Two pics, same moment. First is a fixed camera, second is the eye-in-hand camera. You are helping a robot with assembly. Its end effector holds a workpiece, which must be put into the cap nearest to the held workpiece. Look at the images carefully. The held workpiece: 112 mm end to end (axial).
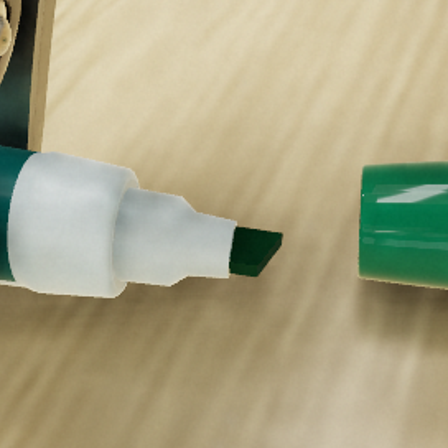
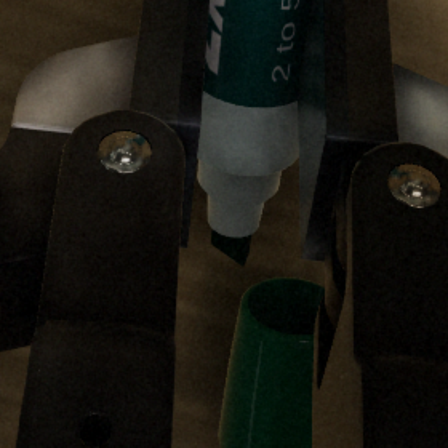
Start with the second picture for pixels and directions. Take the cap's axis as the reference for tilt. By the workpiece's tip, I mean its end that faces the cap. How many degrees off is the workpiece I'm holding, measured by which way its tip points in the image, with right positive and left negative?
-2°

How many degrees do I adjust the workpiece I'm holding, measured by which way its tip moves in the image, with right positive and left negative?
2°

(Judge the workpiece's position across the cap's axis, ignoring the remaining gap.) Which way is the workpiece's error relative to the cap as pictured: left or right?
Left

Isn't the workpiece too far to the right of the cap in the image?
No

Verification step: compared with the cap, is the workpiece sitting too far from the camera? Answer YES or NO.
NO

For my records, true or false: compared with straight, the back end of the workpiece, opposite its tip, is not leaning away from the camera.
True

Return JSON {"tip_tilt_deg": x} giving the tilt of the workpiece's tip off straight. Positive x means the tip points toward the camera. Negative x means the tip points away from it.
{"tip_tilt_deg": -8}

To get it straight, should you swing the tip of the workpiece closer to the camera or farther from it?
closer
